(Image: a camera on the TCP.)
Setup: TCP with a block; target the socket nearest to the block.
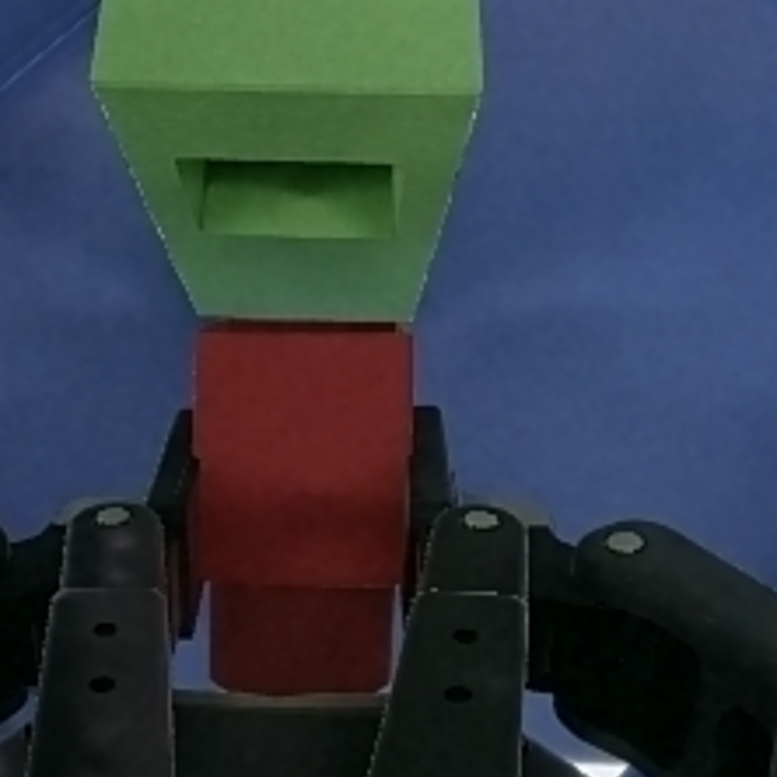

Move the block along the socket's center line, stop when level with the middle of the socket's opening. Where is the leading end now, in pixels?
[313, 223]

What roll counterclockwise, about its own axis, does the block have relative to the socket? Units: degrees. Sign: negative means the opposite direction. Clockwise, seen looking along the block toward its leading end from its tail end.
1.3

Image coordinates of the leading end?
[309, 326]

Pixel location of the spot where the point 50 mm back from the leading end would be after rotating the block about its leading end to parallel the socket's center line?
[294, 645]

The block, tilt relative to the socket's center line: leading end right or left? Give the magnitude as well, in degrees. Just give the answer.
left, 1.5°

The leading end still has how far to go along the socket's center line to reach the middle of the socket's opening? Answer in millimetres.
17.2 mm

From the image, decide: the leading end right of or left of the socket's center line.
right

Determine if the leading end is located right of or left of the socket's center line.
right

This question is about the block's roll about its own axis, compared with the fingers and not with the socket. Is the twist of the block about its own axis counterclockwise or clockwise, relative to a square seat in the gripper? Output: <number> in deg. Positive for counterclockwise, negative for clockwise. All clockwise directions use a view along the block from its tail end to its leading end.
1.6

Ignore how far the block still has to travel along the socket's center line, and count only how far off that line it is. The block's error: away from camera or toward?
Away from the camera.

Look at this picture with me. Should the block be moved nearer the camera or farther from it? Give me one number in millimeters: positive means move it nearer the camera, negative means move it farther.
+9.5 mm

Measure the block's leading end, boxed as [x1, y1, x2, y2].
[193, 318, 415, 334]

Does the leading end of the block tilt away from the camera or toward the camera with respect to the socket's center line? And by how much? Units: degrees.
toward, 17.3°

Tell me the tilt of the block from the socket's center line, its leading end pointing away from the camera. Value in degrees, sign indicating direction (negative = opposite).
-17.3

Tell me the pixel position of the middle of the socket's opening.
[293, 202]
